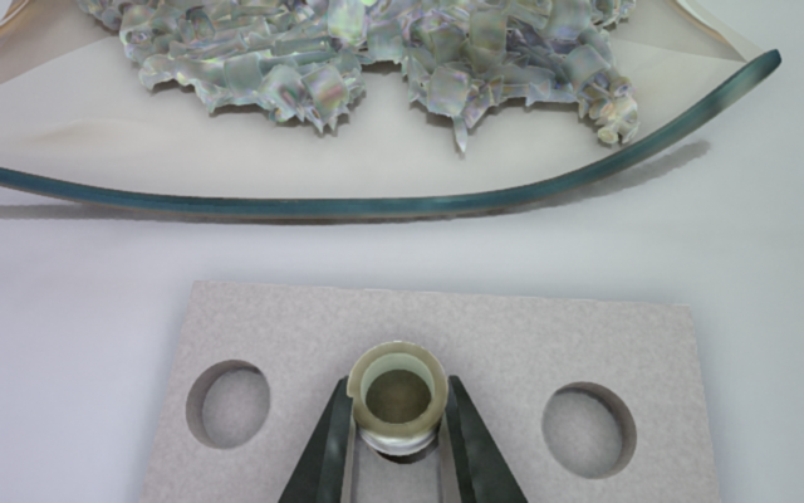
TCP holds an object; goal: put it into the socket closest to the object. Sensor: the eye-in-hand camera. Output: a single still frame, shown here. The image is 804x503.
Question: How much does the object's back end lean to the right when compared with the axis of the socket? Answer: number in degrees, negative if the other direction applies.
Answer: +2.5

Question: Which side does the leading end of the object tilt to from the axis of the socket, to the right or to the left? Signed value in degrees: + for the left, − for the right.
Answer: +2.5

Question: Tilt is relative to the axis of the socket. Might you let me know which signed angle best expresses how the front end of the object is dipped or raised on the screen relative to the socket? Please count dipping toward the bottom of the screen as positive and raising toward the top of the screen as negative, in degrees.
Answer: +11.9°

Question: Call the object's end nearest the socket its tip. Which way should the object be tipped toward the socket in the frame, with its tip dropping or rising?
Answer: rising

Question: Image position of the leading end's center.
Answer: (399, 411)

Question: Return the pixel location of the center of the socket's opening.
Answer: (402, 415)

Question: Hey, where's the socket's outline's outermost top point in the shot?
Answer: (402, 369)

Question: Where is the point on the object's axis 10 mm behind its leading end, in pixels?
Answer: (397, 391)

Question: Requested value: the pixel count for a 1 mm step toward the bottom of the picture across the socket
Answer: 6.1

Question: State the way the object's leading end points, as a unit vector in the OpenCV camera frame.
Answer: [0.02, 0.57, 0.82]

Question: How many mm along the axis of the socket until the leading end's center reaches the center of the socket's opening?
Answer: Hard to tell from nearly end-on: probably 0 to 10 mm. A look from the side would help.

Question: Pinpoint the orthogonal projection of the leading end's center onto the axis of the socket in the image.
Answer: (400, 413)

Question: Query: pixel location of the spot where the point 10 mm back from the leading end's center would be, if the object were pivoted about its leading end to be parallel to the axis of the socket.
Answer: (394, 405)

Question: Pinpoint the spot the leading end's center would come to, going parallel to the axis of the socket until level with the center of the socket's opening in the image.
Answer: (401, 414)

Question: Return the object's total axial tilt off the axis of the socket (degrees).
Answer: 12.2
